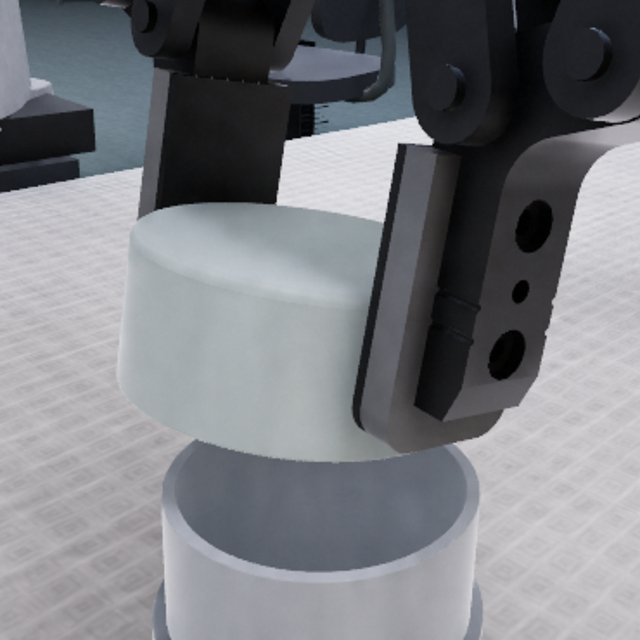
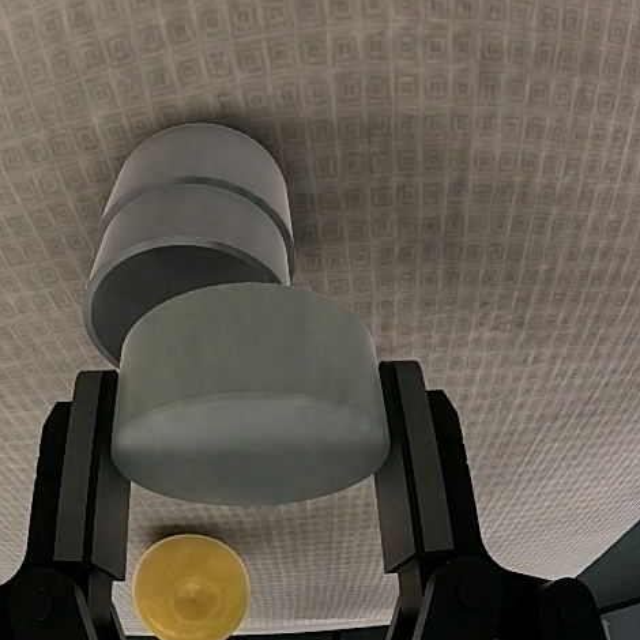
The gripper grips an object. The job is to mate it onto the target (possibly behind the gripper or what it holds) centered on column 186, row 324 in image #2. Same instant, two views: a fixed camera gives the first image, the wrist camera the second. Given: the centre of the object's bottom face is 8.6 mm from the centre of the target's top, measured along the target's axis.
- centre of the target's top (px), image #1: [323, 479]
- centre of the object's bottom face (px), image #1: [293, 384]
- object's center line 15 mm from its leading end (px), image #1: [307, 290]
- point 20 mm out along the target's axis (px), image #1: [326, 353]
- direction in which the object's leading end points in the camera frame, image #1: [-0.16, 0.96, 0.24]
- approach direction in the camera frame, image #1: [-0.05, 0.93, 0.35]
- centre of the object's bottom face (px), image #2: [248, 365]
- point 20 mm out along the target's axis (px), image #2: [179, 399]
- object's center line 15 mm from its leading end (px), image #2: [250, 432]
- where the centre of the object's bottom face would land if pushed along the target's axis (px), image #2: [247, 336]
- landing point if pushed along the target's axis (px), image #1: [293, 434]
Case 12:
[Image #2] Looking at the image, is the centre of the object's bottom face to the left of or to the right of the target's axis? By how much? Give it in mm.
13 mm right
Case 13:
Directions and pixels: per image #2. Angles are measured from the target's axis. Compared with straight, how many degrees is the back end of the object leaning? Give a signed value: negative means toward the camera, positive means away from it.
+9°
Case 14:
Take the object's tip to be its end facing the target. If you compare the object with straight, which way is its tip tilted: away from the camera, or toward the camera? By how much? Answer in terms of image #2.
Toward the camera, 9 degrees
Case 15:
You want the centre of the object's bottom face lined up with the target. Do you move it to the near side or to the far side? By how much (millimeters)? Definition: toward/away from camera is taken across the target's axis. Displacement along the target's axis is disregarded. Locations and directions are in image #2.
3 mm to the near side
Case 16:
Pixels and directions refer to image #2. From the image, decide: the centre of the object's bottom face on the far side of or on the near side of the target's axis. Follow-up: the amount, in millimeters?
3 mm to the far side
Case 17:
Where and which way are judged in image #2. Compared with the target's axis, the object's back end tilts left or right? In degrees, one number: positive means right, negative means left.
1
